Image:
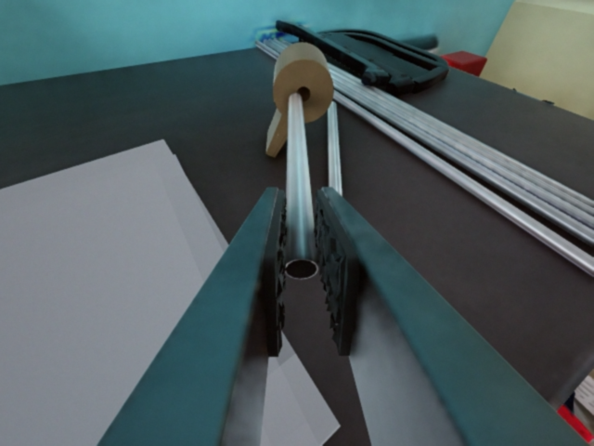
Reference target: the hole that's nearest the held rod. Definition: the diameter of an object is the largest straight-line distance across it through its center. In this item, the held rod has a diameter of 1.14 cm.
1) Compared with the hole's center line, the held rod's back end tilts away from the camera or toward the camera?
Toward
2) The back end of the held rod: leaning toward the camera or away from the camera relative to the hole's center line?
Toward
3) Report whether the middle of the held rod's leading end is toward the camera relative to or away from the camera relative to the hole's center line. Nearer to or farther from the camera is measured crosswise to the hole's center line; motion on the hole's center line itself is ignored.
Away
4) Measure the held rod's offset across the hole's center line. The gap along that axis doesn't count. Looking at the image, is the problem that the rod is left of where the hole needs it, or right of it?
It's left of it.
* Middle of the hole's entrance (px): [303, 94]
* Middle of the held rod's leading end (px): [295, 100]
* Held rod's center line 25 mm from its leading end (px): [295, 110]
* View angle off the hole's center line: 23°
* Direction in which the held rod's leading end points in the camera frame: [-0.02, -0.69, 0.72]
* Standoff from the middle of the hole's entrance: 3.4 mm
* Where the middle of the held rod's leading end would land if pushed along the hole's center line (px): [295, 98]
